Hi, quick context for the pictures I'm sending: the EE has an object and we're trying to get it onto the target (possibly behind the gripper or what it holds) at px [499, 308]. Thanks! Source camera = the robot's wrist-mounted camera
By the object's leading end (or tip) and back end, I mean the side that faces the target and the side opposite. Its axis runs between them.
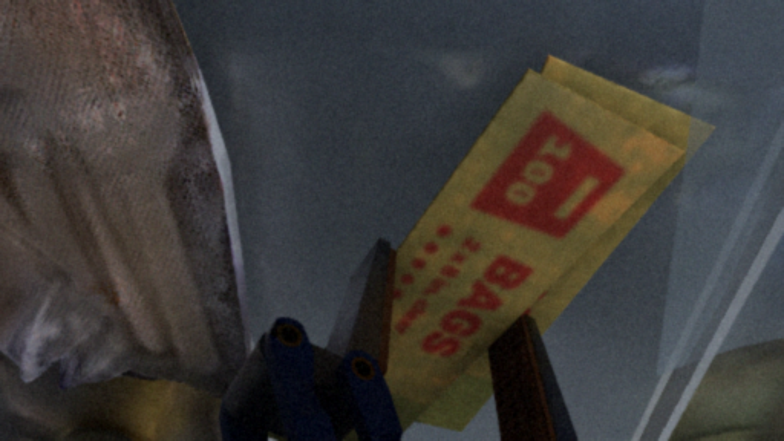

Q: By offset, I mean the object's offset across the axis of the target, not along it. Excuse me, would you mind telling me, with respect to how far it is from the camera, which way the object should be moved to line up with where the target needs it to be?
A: Farther from the camera
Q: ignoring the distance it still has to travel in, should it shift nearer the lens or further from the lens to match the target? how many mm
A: further from the lens, 8 mm
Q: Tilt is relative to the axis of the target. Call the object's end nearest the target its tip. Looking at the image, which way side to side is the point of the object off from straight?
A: Left
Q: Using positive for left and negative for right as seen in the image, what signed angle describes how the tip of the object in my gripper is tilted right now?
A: 4°
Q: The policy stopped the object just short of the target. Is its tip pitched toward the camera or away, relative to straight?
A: Its tip is pitched away from the camera.
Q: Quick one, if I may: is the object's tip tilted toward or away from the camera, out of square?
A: Away
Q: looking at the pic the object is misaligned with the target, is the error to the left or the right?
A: to the left
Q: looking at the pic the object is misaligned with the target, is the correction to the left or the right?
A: to the right
